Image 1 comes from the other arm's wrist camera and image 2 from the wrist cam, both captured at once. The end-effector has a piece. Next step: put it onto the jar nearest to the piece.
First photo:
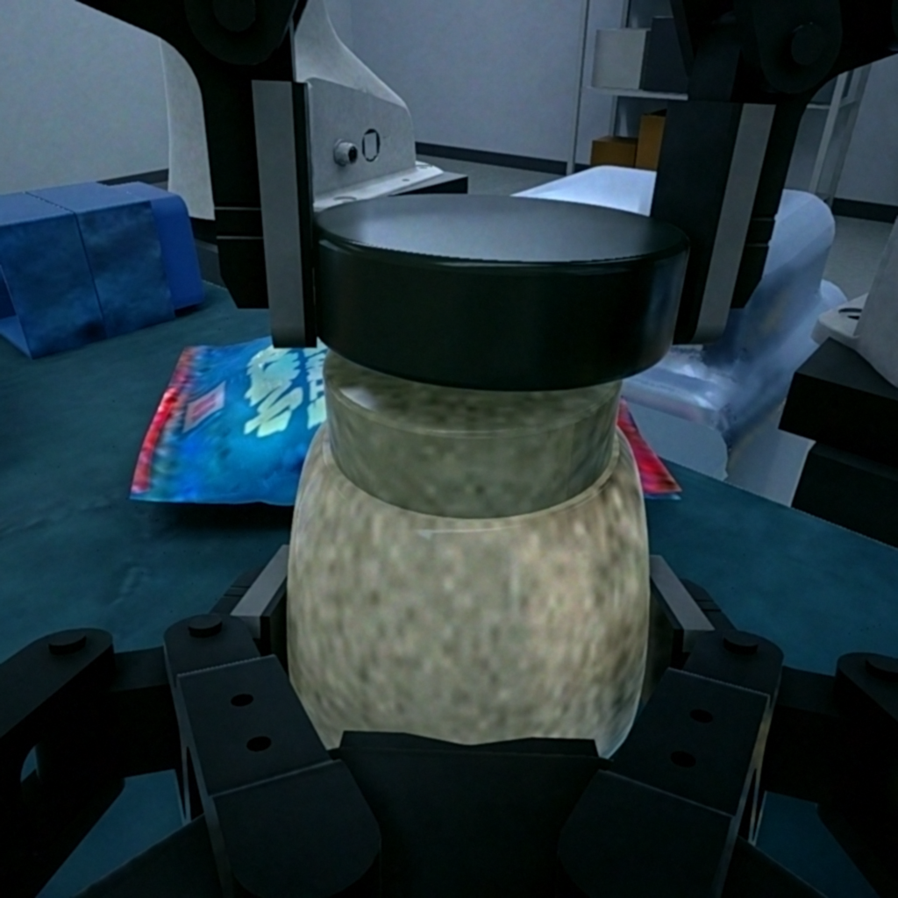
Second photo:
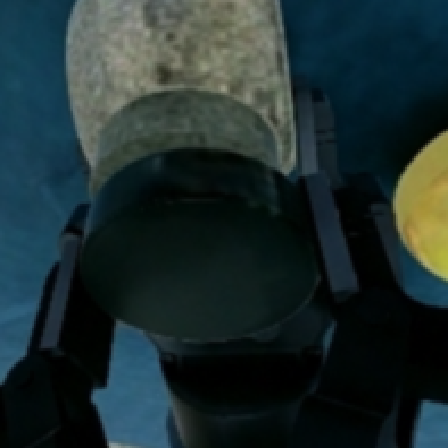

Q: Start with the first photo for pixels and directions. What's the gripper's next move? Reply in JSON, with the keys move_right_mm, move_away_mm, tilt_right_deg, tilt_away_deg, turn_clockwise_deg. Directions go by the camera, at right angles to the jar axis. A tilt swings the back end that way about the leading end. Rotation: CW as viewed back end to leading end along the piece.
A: {"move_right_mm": -3.1, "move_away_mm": 3.6, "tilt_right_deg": -2, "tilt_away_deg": -5, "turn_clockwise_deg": 0}
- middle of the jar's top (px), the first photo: [471, 356]
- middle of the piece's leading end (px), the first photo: [490, 326]
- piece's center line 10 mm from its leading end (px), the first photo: [494, 268]
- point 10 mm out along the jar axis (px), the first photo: [473, 304]
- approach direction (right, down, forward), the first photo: [0.00, 0.84, 0.54]
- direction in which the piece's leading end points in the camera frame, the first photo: [-0.04, 0.89, 0.46]
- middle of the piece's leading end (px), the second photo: [197, 228]
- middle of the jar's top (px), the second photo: [184, 201]
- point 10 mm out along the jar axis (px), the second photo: [183, 229]
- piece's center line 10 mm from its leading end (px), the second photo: [197, 257]
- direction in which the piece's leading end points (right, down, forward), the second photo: [0.07, -0.68, 0.73]
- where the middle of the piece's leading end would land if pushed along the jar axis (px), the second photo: [197, 208]
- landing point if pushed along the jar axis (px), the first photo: [489, 365]
